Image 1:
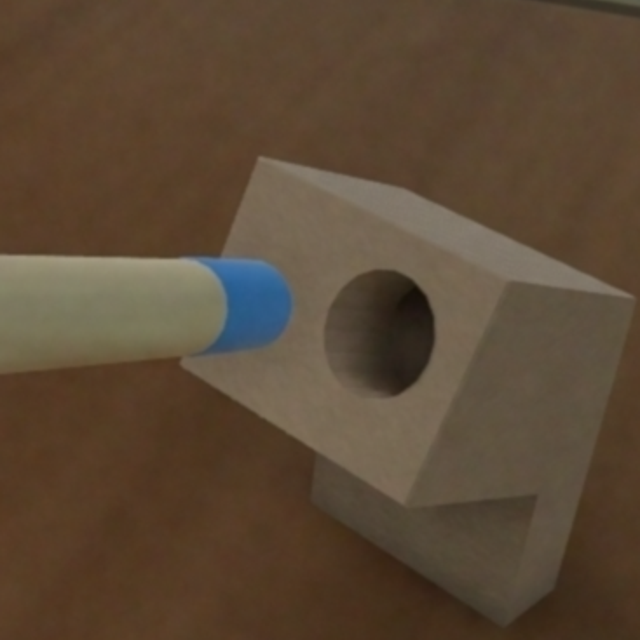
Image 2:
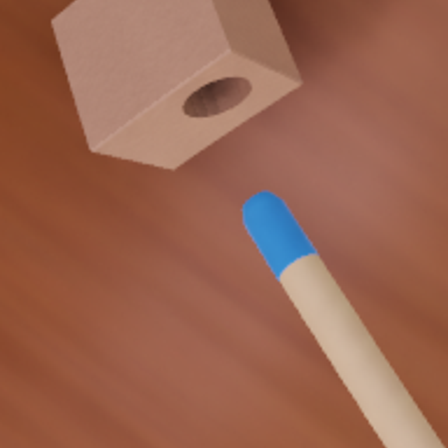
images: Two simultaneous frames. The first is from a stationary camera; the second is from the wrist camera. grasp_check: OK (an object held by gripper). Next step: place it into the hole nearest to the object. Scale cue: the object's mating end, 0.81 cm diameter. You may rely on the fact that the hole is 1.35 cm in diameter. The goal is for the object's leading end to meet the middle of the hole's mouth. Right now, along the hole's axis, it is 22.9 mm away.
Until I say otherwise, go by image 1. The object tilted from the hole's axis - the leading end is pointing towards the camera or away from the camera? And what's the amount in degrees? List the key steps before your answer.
If it were straight, the object would be seen about 36° from end-on
It's seen about 26° from end-on
Its back end leans 36 - 26 = 10° towards the camera, so its leading end points away from the camera
Answer: Away, 10°

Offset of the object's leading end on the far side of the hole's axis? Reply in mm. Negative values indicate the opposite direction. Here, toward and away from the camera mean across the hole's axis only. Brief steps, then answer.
Image 1: leading end at (262, 304), hole at (377, 334)
Image 2: leading end at (257, 202), hole at (217, 97)
Let g be the gap along the axis, d the offset away from image 1's camera, and s the offset downward in image 1
s ≈ -2.0 mm
In image 1 it looks 10.4 mm out along the axis: 0.53 g + 0.85 d + 0.01 s = 10.4
In image 2 it looks 19.2 mm out along the axis: 0.89 g + 0.33 d + 0.31 s = 19.2
Solving: g = 23.1 mm, d = -2.1 mm
Answer: -2.1

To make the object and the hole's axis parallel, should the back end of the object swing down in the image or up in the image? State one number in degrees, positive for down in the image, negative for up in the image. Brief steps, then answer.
Leading end at (262, 304)
30 mm back along its center line: (80, 311)
If it were straight, that would be at (20, 283)
The difference has a component of 23.7 px down in the image
At about 13.93 px/mm, that's 23.7 / 13.93 = 1.7 mm
Its back end leans asin(1.7 / 30) = 3° that way, so its leading end points up in the image
Answer: -3

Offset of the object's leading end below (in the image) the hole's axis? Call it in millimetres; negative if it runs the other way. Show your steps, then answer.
Leading end at (262, 304), hole at (377, 334)
Gap along the axis ≈ 22.9 mm
Pushed straight in, it lands at (396, 316)
Its miss has a component of 19.7 px up in the image
Scale that way ≈ 9.86 px/mm
Offset = 19.7 / 9.86 = 2.0 mm
Answer: -2.0

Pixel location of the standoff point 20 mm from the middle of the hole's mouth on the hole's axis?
(262, 327)

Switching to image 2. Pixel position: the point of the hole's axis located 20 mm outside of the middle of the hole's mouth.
(254, 192)

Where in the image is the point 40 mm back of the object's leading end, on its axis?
(380, 395)

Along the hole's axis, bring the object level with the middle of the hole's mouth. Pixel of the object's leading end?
(214, 91)

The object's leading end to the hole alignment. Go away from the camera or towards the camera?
Away
